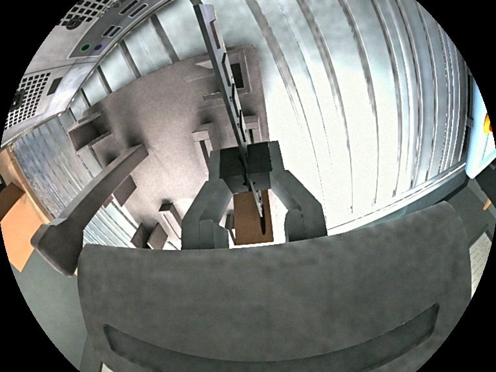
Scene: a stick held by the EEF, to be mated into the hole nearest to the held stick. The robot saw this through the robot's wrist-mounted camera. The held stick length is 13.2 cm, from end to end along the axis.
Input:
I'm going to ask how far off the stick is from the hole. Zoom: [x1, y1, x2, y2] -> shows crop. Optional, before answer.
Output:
[150, 80, 330, 260]
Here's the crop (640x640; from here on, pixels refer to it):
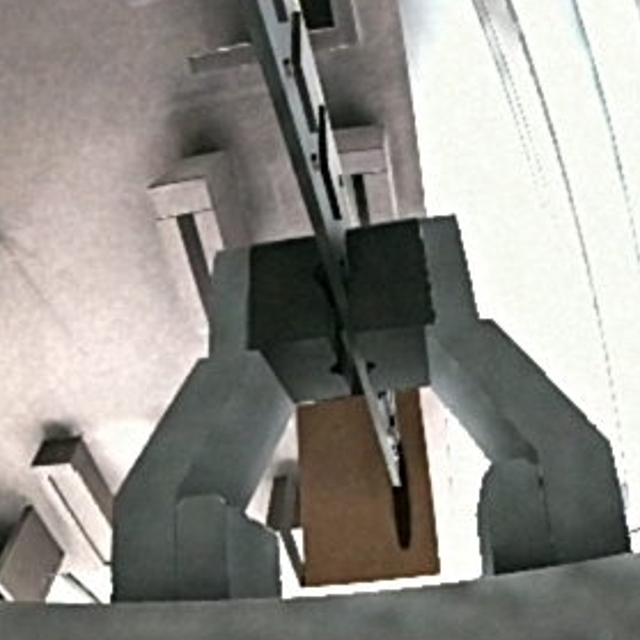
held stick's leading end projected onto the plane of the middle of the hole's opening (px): [393, 435]
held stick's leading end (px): [391, 425]
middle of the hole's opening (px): [397, 483]

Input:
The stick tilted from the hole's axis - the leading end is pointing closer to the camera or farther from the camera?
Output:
closer
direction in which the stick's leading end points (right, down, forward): [0.18, 0.49, 0.85]

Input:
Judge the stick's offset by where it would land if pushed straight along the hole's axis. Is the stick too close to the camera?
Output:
No.
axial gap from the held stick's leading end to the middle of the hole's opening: 0.7 cm
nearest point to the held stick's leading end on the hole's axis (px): [395, 475]
